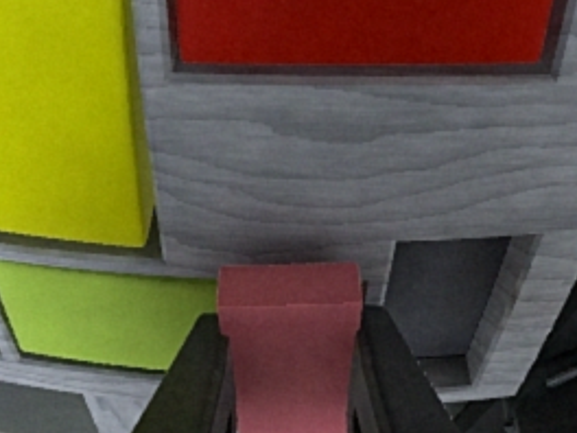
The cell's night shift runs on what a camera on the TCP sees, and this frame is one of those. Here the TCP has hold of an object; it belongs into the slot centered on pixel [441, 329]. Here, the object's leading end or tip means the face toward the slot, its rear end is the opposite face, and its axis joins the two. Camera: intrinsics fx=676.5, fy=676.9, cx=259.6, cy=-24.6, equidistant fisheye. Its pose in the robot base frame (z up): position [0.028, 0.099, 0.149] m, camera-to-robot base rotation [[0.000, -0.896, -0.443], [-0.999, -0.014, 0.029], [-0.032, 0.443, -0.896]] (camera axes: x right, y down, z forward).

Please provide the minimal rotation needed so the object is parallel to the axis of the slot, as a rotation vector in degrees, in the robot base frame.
[-1, 0, 0]

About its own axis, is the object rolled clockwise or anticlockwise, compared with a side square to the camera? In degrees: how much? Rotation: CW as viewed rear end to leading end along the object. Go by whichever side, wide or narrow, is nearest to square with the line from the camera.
0°

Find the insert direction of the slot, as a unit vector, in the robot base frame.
[0.00, 0.00, -1.00]

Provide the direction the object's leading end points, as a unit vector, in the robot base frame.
[-0.01, 0.01, -1.00]
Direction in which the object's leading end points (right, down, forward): [0.02, -0.44, 0.90]

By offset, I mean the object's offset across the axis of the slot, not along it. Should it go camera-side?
No.

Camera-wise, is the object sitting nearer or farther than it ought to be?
nearer
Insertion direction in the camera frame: [0.03, -0.44, 0.90]
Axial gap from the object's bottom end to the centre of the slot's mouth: 3 mm

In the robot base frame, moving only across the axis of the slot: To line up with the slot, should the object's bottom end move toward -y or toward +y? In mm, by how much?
-y, 25 mm

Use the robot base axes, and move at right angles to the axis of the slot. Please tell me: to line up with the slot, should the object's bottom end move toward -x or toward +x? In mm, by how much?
-x, 1 mm
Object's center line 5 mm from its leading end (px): x=291, y=371
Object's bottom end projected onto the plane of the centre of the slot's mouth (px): x=291, y=329
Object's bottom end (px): x=291, y=345
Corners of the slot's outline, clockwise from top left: x=394, y=243, x=540, y=234, x=474, y=389, x=360, y=396

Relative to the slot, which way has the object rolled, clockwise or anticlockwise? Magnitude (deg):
Anticlockwise, 3°

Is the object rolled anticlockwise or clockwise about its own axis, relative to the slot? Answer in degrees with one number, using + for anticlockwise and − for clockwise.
3

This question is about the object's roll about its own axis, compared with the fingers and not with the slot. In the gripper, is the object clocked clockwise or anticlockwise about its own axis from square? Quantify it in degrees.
Anticlockwise, 1°
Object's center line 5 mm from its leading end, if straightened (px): x=291, y=371

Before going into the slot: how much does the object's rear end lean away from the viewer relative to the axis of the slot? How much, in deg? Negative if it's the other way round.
0
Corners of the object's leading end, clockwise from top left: x=218, y=262, x=358, y=258, x=345, y=403, x=240, y=406
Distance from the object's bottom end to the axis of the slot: 25 mm
